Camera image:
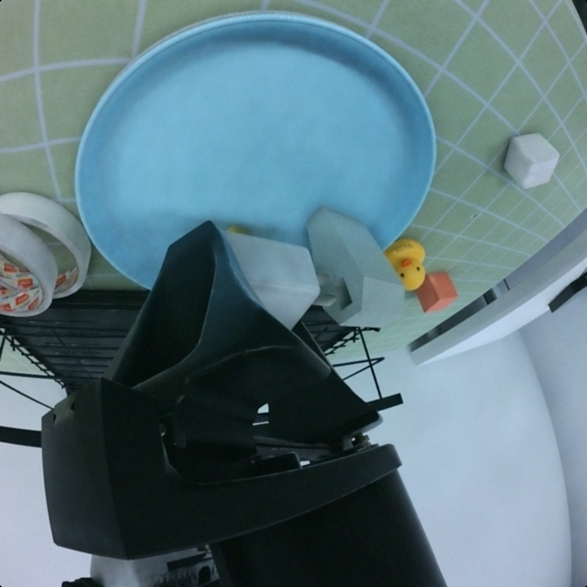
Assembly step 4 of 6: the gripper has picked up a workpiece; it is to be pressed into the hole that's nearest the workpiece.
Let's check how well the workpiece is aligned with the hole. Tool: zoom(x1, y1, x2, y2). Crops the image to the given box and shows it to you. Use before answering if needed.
zoom(240, 190, 420, 370)
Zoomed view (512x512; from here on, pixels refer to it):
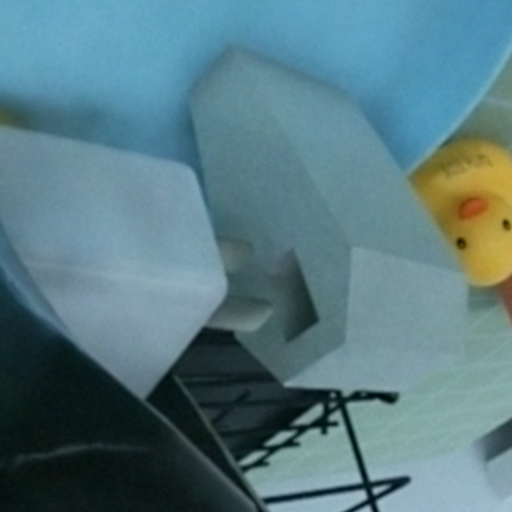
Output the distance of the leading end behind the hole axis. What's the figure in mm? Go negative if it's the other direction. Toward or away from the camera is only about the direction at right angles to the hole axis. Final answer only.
+0.6
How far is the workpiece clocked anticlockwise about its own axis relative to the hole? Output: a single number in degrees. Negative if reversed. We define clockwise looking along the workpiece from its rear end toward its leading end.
+6
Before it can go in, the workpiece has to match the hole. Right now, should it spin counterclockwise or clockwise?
clockwise
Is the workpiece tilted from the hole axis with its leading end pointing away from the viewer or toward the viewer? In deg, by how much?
10 degrees toward
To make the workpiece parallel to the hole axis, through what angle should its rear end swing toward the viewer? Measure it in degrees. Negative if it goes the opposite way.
+10
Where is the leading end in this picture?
[256, 286]
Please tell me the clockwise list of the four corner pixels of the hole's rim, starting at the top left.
[262, 271], [293, 246], [320, 321], [286, 345]
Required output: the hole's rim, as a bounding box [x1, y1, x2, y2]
[262, 246, 320, 345]
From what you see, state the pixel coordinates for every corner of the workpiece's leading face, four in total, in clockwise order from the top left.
[256, 242], [278, 307], [256, 332], [236, 268]
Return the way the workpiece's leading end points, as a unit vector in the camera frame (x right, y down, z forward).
[0.89, 0.13, 0.43]
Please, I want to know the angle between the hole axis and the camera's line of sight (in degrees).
45
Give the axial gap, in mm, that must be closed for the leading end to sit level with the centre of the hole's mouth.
7.8 mm
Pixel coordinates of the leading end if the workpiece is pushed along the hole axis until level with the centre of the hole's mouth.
[288, 292]
